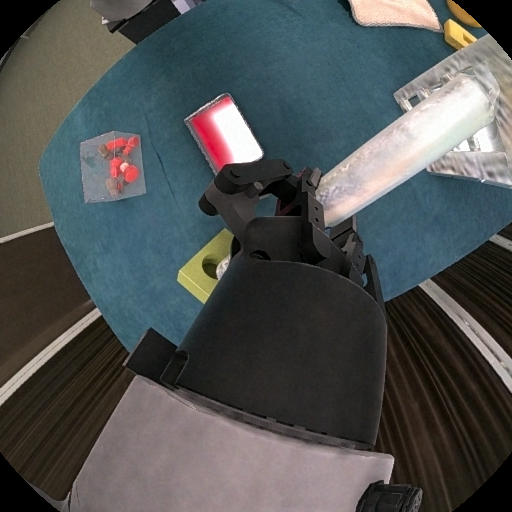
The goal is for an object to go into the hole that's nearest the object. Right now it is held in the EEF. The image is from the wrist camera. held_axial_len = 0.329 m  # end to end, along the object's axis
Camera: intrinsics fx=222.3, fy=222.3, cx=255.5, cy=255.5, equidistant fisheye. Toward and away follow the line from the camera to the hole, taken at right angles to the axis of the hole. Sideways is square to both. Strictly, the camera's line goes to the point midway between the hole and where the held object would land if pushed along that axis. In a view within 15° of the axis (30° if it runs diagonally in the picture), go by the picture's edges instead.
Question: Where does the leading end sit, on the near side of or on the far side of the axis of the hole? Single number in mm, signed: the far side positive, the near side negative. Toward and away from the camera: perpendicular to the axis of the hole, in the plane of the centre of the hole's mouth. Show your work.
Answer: Leading end at (228, 274), hole at (216, 266)
Gap along the axis ≈ 6.4 mm
Pushed straight in, it lands at (226, 276)
Its miss has a component of 3.5 px to the near side
Scale that way ≈ 0.68 px/mm
Offset = 3.5 / 0.68 = 5.1 mm
Final answer: -5.1
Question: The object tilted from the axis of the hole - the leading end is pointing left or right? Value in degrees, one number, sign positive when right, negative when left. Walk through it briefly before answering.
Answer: Leading end at (228, 274)
50 mm back along its center line: (250, 258)
If it were straight, that would be at (241, 254)
The difference has a component of 9.9 px right
At about 0.94 px/mm, that's 9.9 / 0.94 = 10.5 mm
Its back end leans asin(10.5 / 50) = 12° that way, so its leading end points left
Final answer: -12
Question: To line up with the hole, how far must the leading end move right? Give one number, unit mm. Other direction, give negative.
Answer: -18.7
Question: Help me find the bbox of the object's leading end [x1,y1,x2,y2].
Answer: [215, 261, 240, 287]
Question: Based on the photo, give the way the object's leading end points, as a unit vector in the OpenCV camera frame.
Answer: [-0.58, 0.41, 0.71]
